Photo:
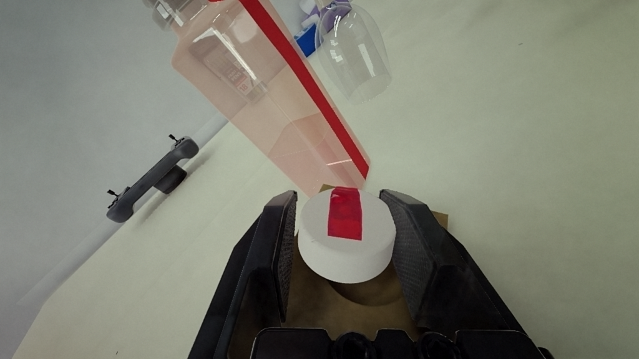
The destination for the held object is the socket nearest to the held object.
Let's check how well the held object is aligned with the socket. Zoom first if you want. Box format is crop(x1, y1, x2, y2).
crop(210, 119, 450, 359)
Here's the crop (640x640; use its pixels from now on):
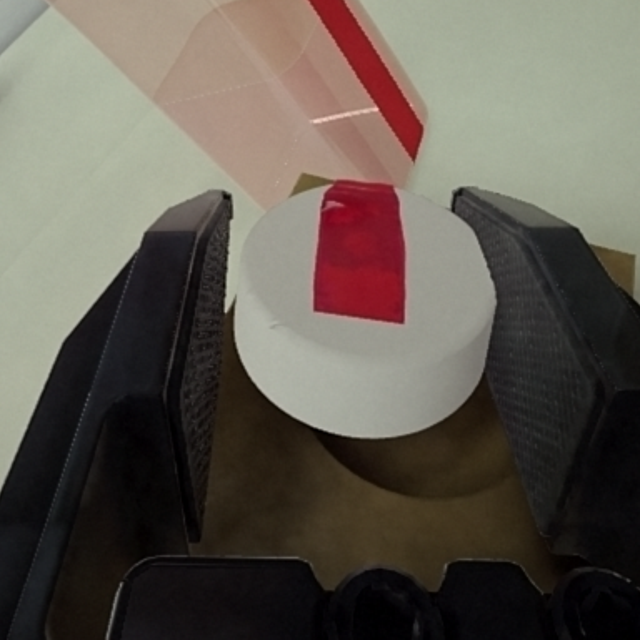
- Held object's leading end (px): (359, 321)
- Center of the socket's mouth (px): (419, 357)
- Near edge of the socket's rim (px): (417, 498)
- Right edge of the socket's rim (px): (555, 370)
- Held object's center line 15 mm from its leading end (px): (367, 254)
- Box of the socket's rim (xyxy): [291, 252, 555, 497]
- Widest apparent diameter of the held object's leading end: 254 px
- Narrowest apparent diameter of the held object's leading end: 198 px
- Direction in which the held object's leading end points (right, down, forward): [-0.01, 0.81, 0.58]
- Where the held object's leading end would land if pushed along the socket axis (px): (359, 334)
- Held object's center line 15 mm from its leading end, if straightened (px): (358, 269)
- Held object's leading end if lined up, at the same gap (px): (421, 344)
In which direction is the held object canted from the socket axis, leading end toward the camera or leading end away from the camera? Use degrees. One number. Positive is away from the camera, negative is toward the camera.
-12
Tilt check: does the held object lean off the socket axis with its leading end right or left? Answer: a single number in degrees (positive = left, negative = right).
4
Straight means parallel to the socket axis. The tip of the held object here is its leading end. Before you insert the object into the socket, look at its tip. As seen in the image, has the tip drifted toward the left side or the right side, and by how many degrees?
The left side, 4 degrees
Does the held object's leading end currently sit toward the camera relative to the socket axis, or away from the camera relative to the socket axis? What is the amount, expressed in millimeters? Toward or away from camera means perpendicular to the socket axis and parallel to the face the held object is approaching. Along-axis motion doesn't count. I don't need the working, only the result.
Away, 3 mm
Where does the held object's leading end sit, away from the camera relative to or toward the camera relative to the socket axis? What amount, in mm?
Away, 3 mm
